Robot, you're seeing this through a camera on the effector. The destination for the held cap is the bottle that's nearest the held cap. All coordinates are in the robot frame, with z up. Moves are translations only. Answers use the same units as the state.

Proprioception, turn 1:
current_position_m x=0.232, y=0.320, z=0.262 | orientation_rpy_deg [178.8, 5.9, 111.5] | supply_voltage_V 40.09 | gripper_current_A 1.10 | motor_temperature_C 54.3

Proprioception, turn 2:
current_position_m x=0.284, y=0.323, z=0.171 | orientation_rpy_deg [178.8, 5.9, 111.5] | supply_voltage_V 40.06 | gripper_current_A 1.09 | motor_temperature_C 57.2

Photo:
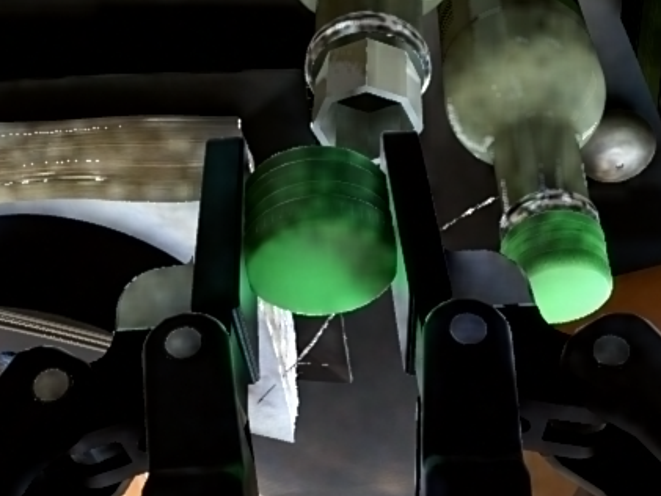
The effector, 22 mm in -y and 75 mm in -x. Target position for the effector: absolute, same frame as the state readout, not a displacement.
x=0.209, y=0.301, z=0.171
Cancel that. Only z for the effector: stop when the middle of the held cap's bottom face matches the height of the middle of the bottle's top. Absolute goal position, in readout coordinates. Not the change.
x=0.284, y=0.323, z=0.154
